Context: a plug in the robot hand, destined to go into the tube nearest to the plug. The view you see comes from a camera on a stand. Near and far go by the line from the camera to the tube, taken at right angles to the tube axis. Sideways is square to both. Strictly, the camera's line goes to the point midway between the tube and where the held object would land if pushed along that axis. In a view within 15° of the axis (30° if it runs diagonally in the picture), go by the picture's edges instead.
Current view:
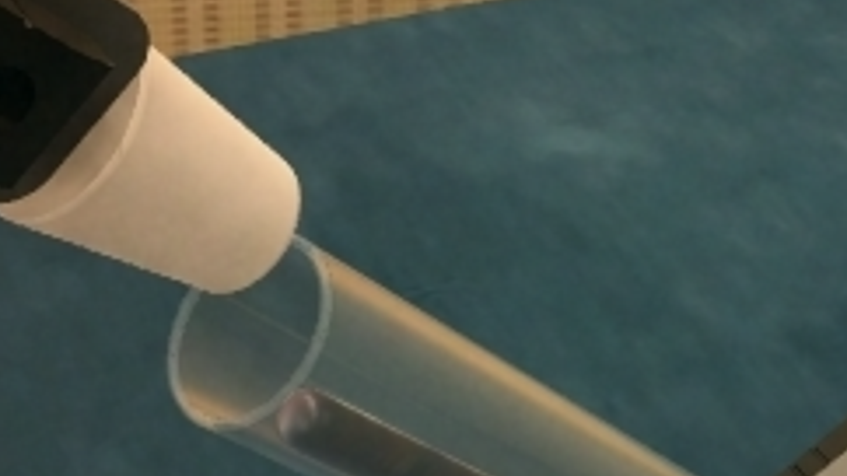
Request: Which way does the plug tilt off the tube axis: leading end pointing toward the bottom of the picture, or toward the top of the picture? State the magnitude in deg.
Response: up, 0.7 degrees
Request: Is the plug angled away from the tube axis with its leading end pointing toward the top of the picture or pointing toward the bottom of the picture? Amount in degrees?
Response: up, 0.7 degrees
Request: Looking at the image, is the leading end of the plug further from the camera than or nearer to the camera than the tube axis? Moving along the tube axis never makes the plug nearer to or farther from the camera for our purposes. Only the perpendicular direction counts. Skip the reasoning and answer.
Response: further
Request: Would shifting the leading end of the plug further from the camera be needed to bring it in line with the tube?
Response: no
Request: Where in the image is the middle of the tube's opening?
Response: (245, 328)
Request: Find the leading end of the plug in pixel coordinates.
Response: (245, 225)
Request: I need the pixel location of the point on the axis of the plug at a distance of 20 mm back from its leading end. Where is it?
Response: (102, 142)
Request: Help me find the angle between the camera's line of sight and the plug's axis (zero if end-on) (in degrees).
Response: 49.3 degrees
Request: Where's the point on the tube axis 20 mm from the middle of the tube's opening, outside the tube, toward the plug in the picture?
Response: (100, 248)
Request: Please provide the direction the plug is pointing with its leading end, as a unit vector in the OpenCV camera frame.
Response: [0.53, 0.37, 0.76]
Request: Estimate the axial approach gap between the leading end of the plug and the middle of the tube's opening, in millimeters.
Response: 1.7 mm
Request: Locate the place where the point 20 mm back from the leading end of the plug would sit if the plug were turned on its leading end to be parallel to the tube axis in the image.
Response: (103, 139)
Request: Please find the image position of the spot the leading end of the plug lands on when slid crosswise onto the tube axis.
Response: (233, 321)
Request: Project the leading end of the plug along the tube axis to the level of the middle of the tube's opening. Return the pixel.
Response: (256, 232)
